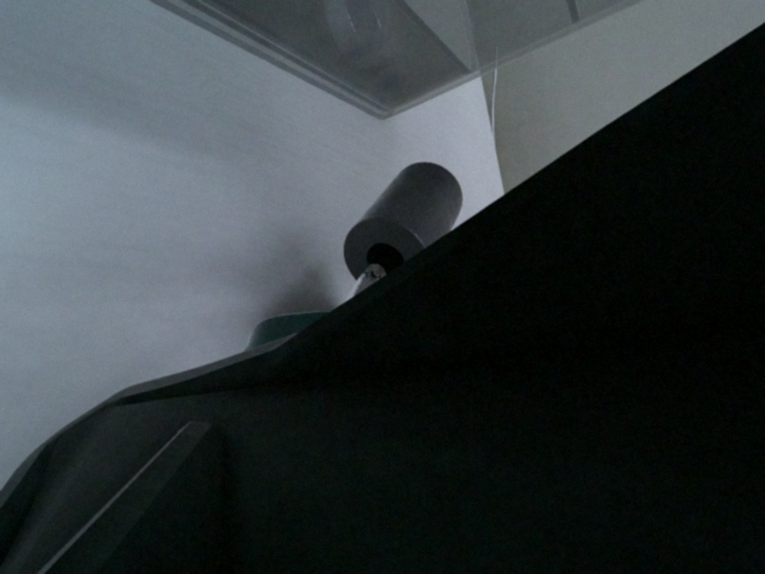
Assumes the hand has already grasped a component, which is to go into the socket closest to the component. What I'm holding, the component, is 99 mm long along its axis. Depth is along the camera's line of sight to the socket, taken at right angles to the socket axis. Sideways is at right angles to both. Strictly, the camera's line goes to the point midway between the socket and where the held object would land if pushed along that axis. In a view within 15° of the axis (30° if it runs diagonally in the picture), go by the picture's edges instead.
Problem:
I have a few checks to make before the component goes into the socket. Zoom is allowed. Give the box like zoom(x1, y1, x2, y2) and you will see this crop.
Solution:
zoom(340, 210, 440, 310)
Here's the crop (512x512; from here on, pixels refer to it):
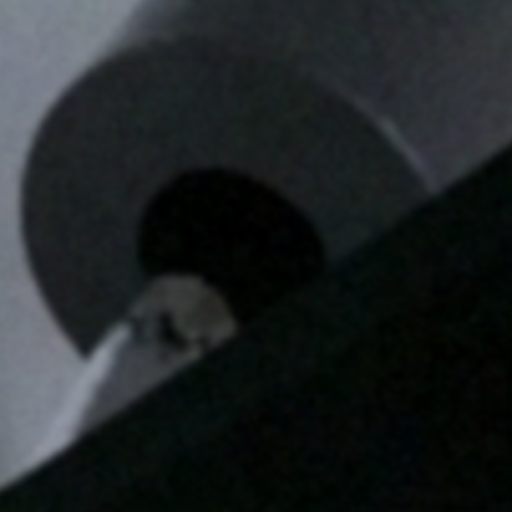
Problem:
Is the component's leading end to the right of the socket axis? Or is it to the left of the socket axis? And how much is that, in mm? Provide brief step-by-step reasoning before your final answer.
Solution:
Leading end at [197, 296], socket at [231, 260]
Gap along the axis ≈ 4.3 mm
Pushed straight in, it lands at [224, 253]
Its miss has a component of 8.8 px to the left
Scale that way ≈ 19.04 px/mm
Offset = 8.8 / 19.04 = 0.5 mm
So: left, 0.5 mm
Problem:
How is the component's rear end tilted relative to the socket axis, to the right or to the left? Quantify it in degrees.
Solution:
right, 3°
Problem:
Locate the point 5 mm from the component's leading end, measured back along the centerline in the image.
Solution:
[171, 343]
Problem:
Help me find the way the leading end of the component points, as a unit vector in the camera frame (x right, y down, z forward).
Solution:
[0.24, -0.50, 0.83]
